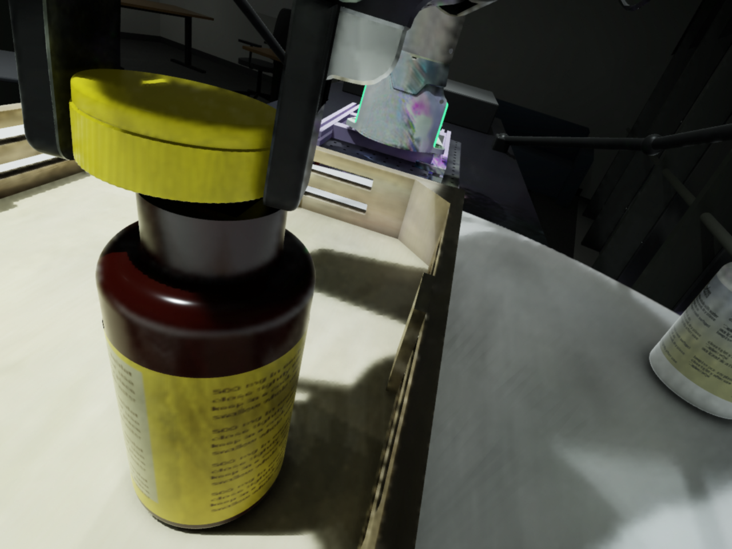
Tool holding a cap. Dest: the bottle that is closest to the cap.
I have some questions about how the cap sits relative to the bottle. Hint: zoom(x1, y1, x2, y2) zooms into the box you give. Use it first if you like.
zoom(0, 0, 390, 390)
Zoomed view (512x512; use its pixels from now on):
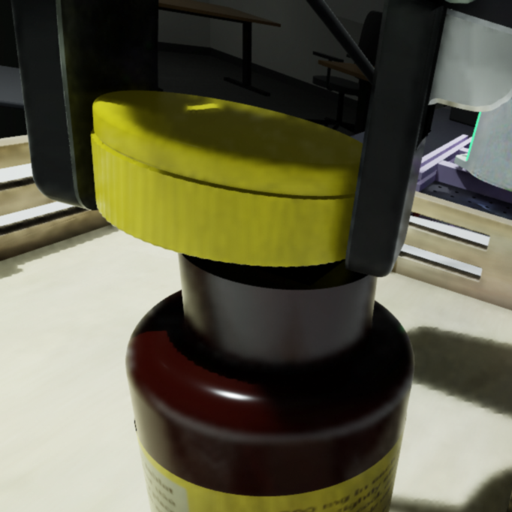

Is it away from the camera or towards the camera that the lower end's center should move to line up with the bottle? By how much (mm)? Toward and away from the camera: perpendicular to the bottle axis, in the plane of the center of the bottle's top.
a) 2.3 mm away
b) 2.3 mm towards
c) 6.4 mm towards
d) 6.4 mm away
b

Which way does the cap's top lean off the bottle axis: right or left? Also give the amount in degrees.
3 degrees right

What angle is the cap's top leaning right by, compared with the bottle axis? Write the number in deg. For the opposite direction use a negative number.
3

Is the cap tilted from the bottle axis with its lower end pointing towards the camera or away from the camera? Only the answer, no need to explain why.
Towards

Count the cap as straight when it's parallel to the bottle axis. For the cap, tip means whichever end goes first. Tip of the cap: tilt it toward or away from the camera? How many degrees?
Away, 3°
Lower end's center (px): [245, 217]
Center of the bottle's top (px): [284, 244]
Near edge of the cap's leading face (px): [241, 265]
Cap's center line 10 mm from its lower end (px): [248, 155]
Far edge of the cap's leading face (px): [247, 183]
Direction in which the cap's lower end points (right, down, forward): [-0.25, 0.84, 0.48]
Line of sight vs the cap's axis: 71 degrees
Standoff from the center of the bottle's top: 3.3 mm
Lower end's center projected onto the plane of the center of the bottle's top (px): [245, 236]
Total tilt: 5 degrees
